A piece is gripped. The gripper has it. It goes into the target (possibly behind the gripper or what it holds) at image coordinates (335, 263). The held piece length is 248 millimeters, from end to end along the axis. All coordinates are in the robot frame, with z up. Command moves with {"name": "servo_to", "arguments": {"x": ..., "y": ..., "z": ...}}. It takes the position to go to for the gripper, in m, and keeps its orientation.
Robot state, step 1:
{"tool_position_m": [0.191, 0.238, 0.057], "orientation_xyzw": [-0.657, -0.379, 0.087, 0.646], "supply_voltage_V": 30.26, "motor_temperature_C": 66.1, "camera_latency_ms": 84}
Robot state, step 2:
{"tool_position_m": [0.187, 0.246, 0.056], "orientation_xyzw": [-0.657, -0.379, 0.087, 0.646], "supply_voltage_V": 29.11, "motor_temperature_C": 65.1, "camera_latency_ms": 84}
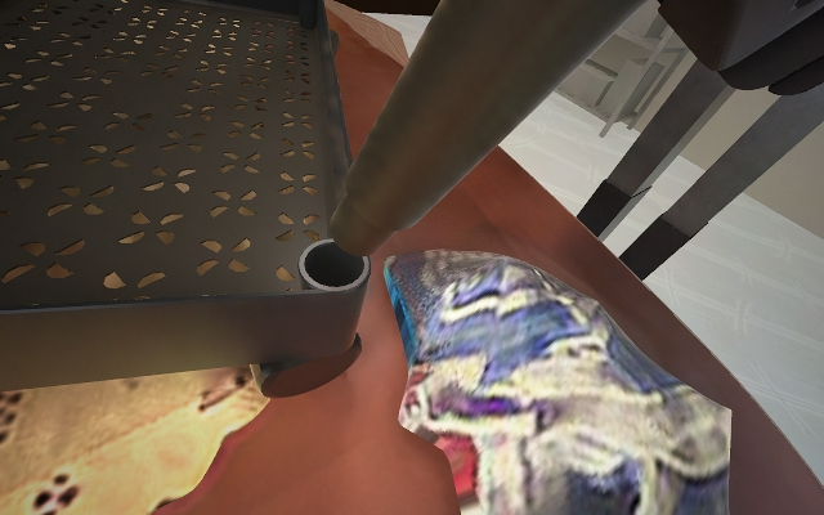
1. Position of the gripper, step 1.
[0.191, 0.238, 0.057]

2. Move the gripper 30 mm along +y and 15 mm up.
{"name": "servo_to", "arguments": {"x": 0.187, "y": 0.276, "z": 0.071}}

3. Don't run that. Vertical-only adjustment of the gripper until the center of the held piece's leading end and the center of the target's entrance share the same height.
{"name": "servo_to", "arguments": {"x": 0.187, "y": 0.246, "z": 0.046}}

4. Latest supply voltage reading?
29.11 V
